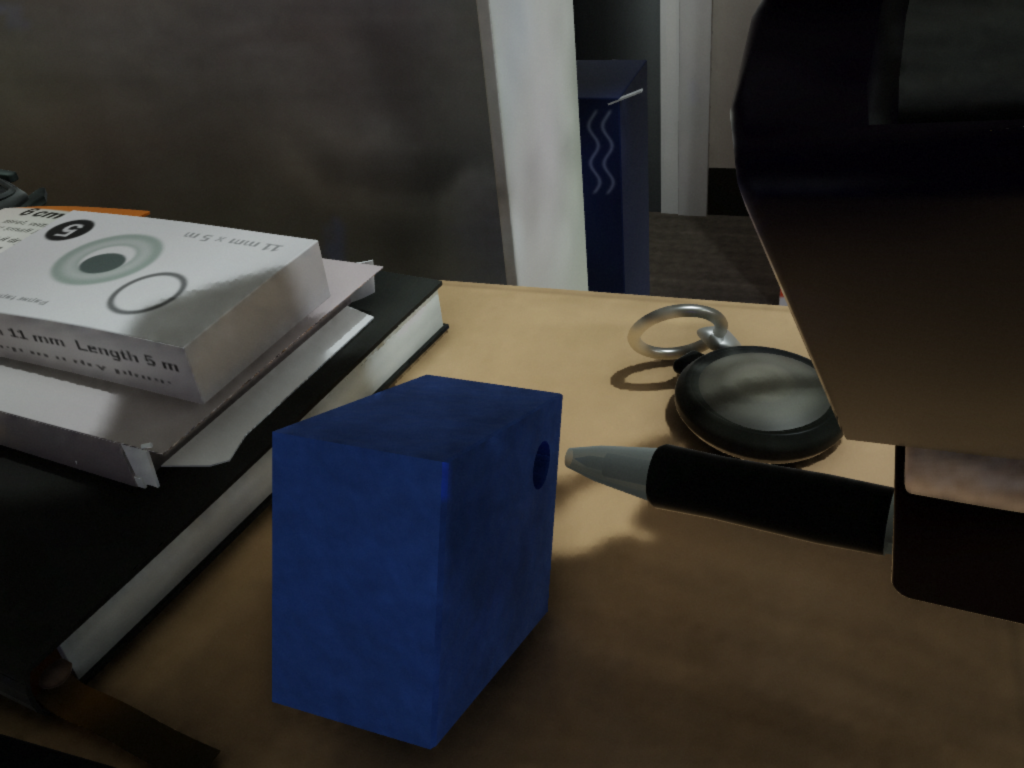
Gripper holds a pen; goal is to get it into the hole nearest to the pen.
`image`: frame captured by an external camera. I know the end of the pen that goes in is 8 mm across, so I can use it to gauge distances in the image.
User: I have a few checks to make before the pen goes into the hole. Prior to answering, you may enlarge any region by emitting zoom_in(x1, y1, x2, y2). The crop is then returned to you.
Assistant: zoom_in(490, 300, 720, 530)
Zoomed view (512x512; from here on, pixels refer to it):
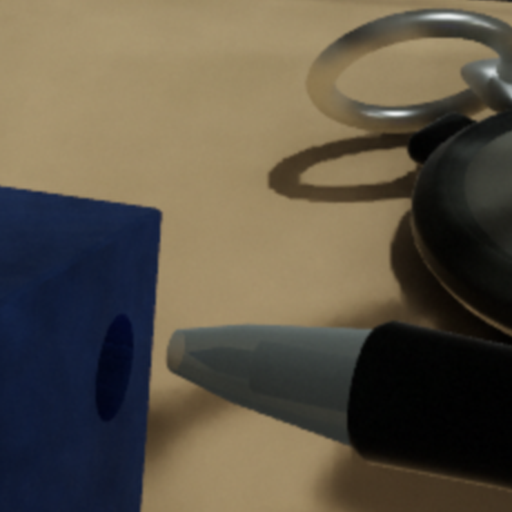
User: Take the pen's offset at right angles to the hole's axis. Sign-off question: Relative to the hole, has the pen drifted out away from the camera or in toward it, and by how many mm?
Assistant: Out away from the camera, 7.5 mm
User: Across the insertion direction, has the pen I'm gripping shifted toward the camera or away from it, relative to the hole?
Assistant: It has shifted away from the camera.
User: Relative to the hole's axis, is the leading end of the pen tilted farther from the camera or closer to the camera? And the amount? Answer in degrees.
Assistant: 7° farther
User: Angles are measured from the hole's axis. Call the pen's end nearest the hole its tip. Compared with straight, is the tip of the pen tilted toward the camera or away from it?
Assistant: The tip is tilted 7° away from the camera.
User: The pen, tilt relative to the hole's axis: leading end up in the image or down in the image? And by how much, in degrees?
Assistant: 2° up
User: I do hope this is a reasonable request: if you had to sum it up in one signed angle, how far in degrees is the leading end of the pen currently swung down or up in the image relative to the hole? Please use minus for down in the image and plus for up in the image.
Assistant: +2°
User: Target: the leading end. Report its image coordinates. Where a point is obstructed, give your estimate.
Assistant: (175, 350)
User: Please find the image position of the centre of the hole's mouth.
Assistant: (114, 367)
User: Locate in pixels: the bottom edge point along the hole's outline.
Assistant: (105, 422)
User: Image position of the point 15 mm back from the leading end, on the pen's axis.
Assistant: (346, 384)
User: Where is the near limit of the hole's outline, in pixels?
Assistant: (97, 365)
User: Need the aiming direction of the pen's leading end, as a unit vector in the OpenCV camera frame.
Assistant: [-0.87, -0.14, 0.47]
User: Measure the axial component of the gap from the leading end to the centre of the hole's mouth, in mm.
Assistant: 2.5
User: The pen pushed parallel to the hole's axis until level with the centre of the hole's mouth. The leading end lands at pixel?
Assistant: (146, 345)
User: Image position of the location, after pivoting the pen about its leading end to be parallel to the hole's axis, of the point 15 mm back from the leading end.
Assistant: (353, 380)
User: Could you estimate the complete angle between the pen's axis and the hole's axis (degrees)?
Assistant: 7
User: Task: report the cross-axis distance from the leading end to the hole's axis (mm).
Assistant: 7.8
